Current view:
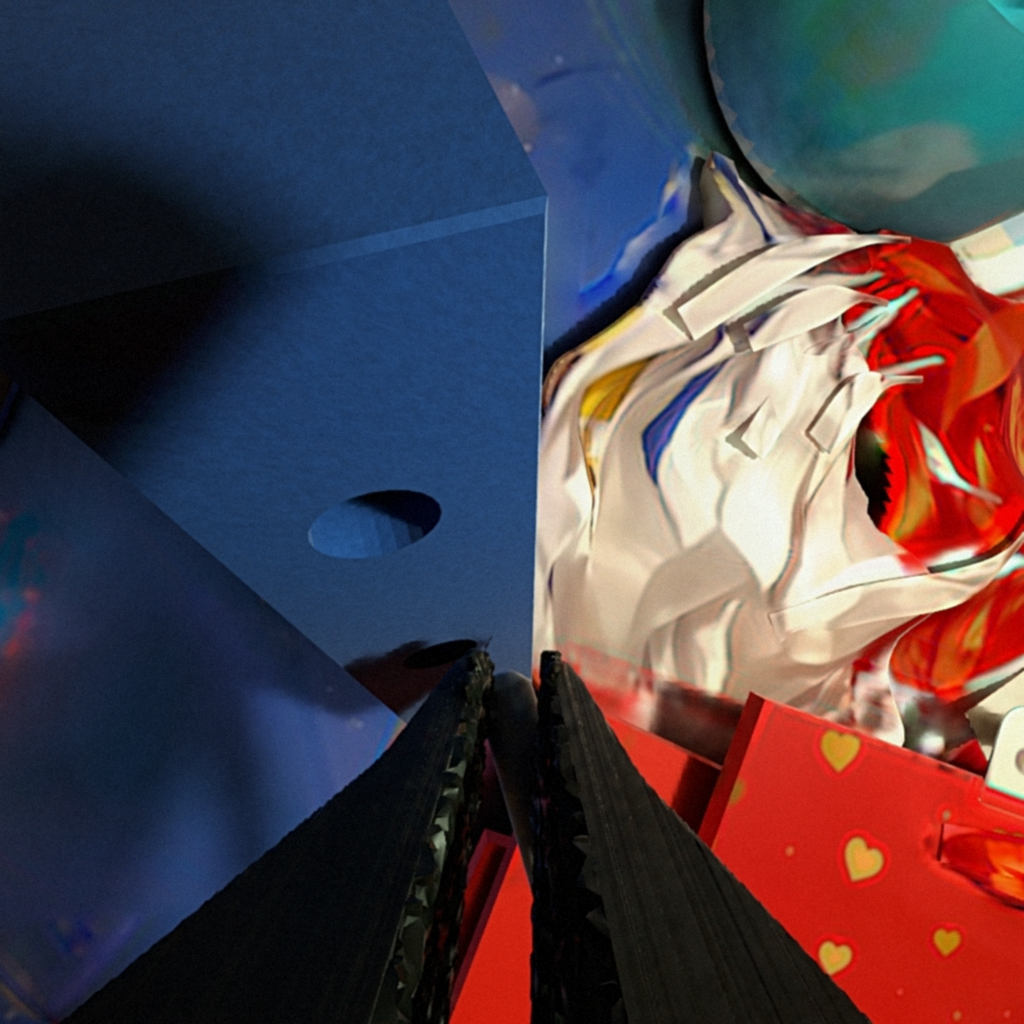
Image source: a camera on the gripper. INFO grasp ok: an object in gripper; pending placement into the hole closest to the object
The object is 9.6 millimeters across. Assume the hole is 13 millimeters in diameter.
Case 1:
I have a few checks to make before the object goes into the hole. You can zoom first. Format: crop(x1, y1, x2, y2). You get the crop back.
crop(350, 520, 610, 780)
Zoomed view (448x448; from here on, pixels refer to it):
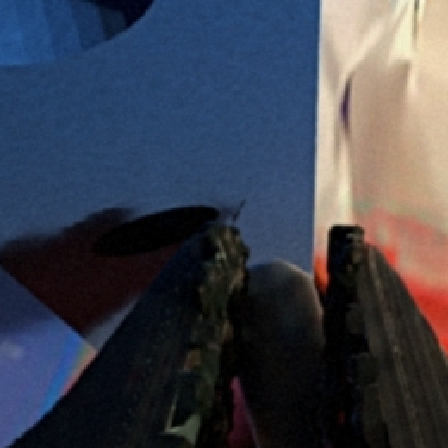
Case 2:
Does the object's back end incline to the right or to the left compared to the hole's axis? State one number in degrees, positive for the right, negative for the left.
0
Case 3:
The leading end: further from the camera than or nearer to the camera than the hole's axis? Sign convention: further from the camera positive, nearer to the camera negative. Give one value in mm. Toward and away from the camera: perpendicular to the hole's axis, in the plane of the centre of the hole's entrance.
-1
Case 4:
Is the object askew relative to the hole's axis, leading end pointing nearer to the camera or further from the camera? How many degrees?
17° nearer
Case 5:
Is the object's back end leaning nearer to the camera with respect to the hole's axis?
No
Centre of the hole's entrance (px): (156,232)
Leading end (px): (256,266)
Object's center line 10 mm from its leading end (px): (286,368)
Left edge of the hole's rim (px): (91,251)
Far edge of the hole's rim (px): (162,247)
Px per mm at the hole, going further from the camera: 2.8
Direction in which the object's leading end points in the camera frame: [-0.29, -0.94, 0.15]
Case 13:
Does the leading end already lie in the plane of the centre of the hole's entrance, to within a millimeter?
No
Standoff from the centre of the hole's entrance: 6 mm
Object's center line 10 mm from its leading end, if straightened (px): (287,369)
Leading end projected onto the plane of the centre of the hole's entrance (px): (238,204)
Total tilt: 17°
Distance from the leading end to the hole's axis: 9 mm
